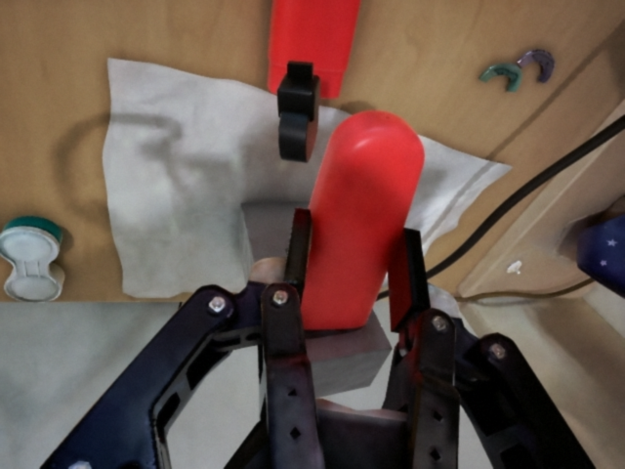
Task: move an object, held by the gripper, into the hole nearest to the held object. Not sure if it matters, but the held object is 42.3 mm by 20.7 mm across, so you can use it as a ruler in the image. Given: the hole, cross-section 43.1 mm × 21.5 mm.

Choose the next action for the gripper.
Turn the object 8° anticlockwise, as seen from its tail end. Then slide it straight in.
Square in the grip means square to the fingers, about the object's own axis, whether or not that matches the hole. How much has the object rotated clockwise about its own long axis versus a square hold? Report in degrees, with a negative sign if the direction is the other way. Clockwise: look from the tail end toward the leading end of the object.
-12
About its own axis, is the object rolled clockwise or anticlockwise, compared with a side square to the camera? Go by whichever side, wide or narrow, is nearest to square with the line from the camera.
Anticlockwise
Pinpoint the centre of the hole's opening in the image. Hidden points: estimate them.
x=324, y=318
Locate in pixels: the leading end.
x=326, y=312
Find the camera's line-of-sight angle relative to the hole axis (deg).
38
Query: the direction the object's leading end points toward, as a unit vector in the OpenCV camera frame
[-0.16, 0.76, 0.63]
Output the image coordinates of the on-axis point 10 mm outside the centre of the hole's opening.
x=328, y=306
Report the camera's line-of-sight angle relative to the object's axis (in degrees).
39
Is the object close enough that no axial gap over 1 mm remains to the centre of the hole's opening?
No
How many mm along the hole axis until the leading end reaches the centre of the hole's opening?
4.8 mm
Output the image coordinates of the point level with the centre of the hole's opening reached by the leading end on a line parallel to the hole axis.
x=324, y=318
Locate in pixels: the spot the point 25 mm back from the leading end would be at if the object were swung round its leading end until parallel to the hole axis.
x=336, y=281
